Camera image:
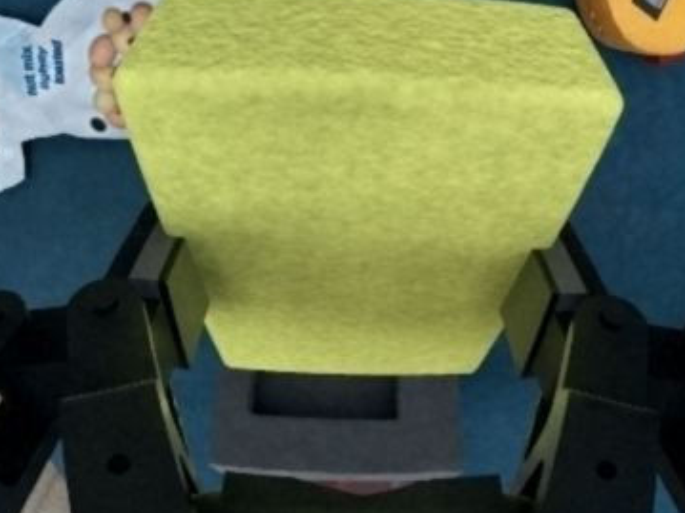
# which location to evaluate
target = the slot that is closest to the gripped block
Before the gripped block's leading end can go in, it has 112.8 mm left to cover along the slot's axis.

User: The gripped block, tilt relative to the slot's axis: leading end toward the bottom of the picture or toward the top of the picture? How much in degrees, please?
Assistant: down, 2°
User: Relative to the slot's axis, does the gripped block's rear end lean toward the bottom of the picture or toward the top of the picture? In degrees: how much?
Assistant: up, 2°
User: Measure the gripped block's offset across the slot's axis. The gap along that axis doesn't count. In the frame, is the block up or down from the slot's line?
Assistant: It's down from the line in the frame.
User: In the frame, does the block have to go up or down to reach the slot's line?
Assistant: It has to go up in the frame.
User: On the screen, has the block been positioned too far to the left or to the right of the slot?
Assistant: It has been positioned too far to the right.
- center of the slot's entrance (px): [324, 388]
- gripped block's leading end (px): [351, 333]
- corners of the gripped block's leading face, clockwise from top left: [236, 288], [466, 295], [475, 374], [224, 368]
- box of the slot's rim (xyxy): [246, 355, 400, 419]
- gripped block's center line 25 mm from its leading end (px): [354, 290]
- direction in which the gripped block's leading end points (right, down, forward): [-0.09, 0.69, 0.71]
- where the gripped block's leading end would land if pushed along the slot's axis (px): [344, 420]
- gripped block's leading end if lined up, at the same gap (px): [317, 283]
